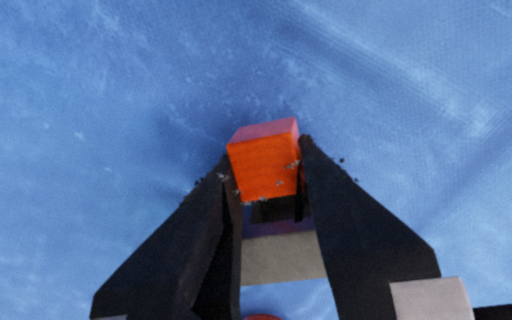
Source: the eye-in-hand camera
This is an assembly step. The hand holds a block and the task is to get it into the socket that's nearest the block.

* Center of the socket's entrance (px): (281, 200)
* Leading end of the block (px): (276, 185)
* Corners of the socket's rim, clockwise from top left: (255, 187), (310, 178), (311, 216), (249, 224)
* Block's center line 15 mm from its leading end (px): (267, 152)
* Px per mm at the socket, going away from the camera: 1.4
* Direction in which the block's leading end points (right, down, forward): [0.24, 0.92, 0.30]
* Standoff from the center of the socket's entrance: 14 mm
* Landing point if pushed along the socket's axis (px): (283, 210)
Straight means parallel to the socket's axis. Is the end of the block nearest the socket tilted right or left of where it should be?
left
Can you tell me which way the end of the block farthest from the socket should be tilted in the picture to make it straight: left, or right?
Left
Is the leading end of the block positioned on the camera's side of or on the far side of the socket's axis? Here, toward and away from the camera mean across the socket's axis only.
Camera's side
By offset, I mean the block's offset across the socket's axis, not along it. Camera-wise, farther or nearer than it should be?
Nearer
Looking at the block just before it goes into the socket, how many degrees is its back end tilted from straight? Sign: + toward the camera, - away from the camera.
-13°
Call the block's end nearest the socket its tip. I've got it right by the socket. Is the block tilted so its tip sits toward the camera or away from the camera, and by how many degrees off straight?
Tip toward the camera, 13°
